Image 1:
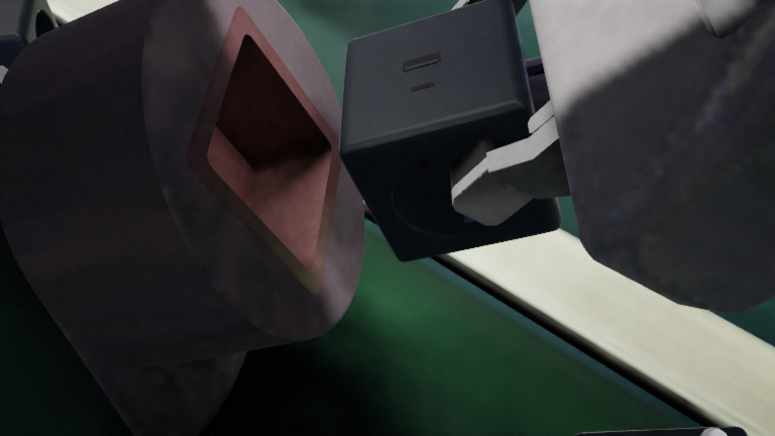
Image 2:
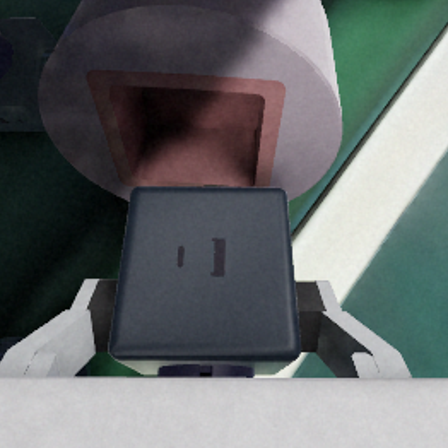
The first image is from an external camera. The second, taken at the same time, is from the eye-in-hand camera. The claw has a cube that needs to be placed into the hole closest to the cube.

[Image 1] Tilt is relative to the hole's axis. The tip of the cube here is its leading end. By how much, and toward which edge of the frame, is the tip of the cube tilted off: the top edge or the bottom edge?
2° toward the top edge
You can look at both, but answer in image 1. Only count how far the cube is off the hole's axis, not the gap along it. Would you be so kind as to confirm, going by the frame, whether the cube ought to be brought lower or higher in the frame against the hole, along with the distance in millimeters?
Higher, 9 mm
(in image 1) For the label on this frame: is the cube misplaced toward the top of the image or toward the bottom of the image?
Bottom
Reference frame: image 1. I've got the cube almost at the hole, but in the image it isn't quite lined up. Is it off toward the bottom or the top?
bottom
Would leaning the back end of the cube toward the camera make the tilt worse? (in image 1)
No
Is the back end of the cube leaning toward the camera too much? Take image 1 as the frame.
No
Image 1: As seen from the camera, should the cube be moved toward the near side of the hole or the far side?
near
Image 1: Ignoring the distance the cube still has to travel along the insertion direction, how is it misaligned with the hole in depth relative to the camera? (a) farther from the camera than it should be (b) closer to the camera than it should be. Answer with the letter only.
a
